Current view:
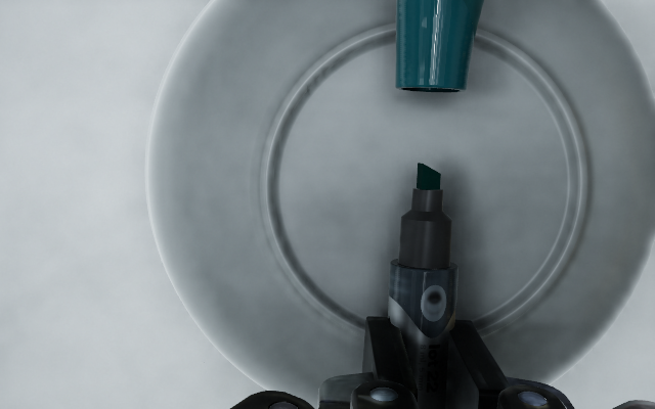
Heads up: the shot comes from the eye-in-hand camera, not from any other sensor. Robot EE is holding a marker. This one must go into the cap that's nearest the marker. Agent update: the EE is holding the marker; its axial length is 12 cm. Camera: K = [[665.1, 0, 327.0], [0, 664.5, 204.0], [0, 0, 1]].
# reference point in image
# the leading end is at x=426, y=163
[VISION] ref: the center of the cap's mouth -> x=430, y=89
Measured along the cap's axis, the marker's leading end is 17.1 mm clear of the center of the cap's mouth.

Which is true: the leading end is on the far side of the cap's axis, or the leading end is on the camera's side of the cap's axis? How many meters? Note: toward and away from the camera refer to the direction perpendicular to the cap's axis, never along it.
Can't tell exactly from this view: probably between 0.0080 m to the camera's side and 0.0070 m to the far side. I'd look again from closer, or from another side.
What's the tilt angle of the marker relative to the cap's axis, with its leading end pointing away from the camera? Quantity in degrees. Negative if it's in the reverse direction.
0
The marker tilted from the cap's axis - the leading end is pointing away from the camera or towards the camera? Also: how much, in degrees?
0°
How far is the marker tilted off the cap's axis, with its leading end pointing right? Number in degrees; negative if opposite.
-1
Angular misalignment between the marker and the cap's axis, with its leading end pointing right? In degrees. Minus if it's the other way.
-1
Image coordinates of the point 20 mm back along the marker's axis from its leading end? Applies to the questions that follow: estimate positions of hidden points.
x=421, y=246
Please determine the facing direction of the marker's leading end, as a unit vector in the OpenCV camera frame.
[0.04, -0.99, -0.10]
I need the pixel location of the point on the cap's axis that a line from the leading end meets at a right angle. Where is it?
x=425, y=163
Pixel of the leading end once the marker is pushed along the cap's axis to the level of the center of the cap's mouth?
x=430, y=90
